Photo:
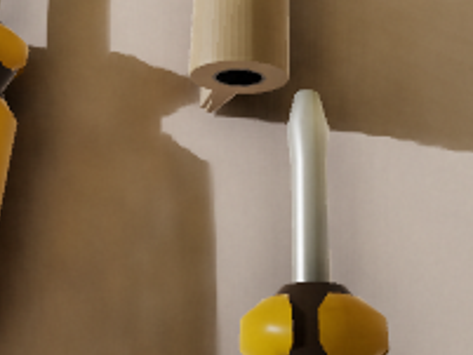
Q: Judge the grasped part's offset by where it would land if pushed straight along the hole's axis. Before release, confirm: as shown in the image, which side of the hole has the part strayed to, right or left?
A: Right

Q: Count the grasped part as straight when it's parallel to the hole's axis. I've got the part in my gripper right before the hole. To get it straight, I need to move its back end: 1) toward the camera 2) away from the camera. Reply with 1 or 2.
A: 2
